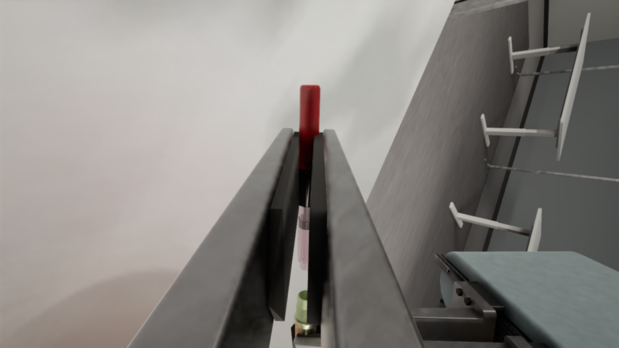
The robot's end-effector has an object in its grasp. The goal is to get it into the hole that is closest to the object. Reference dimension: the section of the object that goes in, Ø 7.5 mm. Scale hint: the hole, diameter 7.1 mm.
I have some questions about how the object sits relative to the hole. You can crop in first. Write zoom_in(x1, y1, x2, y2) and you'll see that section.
zoom_in(210, 158, 400, 348)
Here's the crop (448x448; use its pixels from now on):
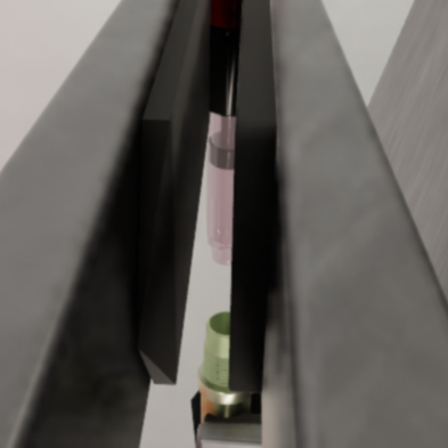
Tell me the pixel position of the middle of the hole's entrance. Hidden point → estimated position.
[228, 323]
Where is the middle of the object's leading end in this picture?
[226, 254]
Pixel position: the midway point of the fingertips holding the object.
[230, 25]
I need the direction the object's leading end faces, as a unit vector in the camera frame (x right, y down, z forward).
[-0.02, 0.93, 0.38]
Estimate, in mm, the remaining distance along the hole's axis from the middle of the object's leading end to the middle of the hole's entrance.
17.3 mm
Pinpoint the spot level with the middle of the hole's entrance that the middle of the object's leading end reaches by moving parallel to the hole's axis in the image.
[224, 343]
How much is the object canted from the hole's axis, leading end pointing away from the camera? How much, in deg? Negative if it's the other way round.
13
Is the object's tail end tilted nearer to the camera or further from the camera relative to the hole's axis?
Nearer
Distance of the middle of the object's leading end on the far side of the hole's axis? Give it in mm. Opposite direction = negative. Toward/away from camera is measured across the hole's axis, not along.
-6.0
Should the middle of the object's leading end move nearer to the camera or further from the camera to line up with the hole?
Further
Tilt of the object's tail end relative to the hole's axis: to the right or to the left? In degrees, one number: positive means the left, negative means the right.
0
